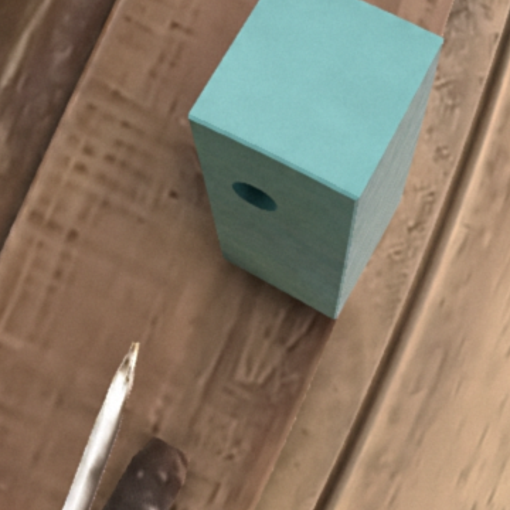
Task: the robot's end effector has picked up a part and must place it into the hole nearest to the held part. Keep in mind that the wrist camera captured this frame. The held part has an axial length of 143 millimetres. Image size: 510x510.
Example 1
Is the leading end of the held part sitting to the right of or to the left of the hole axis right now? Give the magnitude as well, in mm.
Left, 4.6 mm
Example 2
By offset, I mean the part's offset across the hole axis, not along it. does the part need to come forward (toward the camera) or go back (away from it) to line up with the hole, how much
back, 2.1 mm
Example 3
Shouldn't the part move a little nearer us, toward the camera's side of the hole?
No
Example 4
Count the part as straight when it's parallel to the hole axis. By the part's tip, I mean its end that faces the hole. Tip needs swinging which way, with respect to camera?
Toward the camera.
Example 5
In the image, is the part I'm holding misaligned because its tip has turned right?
No
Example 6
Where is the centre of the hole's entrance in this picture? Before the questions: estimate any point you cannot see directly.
[254, 196]
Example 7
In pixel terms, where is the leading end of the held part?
[136, 342]
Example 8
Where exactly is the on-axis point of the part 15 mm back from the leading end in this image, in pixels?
[106, 424]
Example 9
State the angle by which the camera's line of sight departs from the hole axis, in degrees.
72°
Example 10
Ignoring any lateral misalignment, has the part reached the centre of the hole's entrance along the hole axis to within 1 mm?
No
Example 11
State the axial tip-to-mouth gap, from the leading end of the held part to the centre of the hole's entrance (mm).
34.0 mm
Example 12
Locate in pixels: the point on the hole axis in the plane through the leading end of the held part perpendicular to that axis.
[158, 357]
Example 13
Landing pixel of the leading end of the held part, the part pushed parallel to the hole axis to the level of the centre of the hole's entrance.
[234, 180]
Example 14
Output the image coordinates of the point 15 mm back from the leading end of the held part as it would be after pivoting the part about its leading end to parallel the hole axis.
[91, 417]
